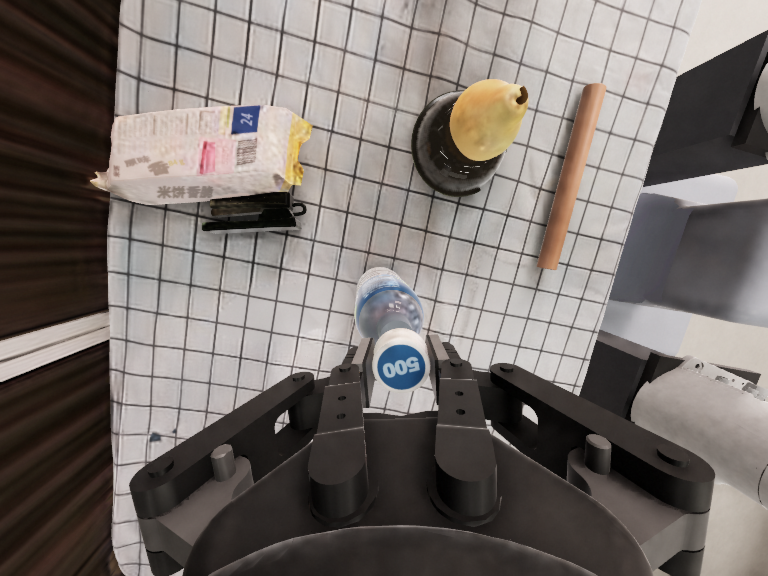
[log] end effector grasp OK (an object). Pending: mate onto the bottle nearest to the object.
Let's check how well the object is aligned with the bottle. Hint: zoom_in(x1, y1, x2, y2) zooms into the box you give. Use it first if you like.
zoom_in(330, 290, 460, 420)
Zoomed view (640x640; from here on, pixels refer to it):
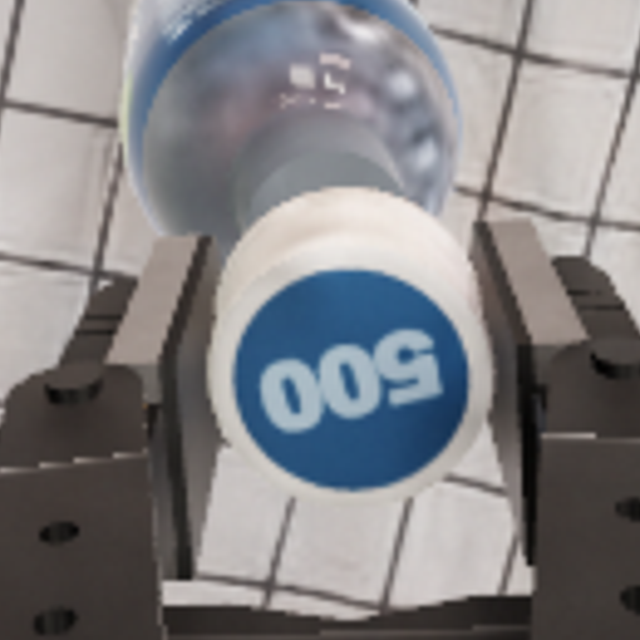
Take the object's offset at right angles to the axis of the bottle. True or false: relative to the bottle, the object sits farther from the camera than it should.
False
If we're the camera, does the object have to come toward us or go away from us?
away from us
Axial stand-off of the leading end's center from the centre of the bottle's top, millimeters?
39.8 mm
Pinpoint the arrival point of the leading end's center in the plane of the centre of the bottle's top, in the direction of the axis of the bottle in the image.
[309, 201]
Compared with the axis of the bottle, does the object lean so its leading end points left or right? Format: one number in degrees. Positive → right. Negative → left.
6
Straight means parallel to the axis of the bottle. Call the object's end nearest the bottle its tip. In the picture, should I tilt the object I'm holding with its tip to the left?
Yes
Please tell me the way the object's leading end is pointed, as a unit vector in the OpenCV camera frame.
[0.05, -0.16, 0.99]
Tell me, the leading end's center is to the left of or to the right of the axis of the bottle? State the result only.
Left
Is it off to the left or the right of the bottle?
left
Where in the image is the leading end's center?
[347, 315]
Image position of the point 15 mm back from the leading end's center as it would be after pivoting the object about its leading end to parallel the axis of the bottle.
[368, 375]
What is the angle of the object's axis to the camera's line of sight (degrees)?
23 deg
